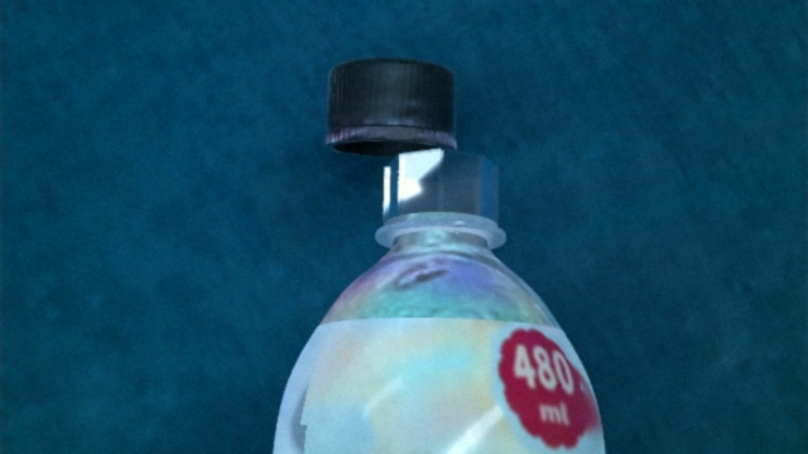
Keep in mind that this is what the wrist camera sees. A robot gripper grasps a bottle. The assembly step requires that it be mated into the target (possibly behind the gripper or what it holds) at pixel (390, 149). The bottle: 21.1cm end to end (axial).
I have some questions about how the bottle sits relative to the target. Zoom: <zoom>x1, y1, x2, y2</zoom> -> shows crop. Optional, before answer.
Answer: <zoom>190, 24, 620, 454</zoom>
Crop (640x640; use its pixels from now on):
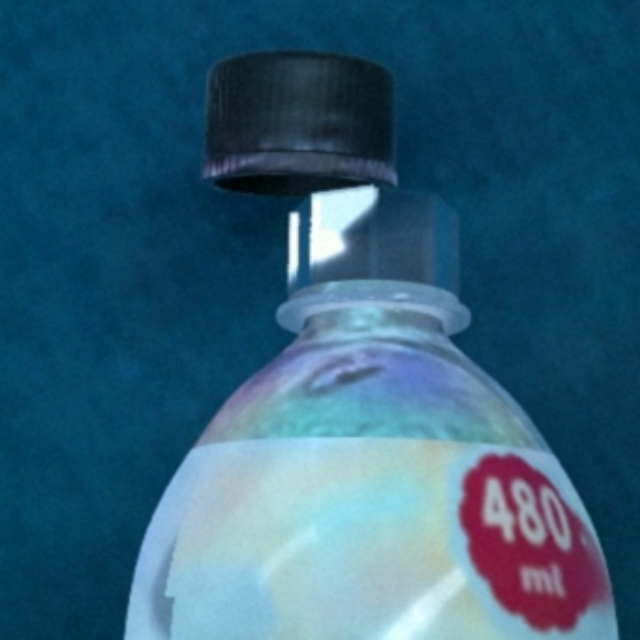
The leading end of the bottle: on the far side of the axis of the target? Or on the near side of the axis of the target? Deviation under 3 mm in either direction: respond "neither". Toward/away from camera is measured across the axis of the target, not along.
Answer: near side
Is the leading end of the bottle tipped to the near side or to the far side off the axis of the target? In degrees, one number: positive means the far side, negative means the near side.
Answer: 12
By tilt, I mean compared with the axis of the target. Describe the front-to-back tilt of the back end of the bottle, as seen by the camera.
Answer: Leaning toward the camera
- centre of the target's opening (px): [298, 186]
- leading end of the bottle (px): [374, 213]
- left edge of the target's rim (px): [212, 184]
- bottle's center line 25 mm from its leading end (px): [372, 373]
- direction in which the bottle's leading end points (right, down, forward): [0.02, -0.97, 0.24]
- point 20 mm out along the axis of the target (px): [294, 311]
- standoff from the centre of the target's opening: 0.46 cm
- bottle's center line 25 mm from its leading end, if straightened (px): [369, 375]
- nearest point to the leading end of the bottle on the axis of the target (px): [297, 215]
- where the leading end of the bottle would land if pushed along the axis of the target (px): [375, 184]
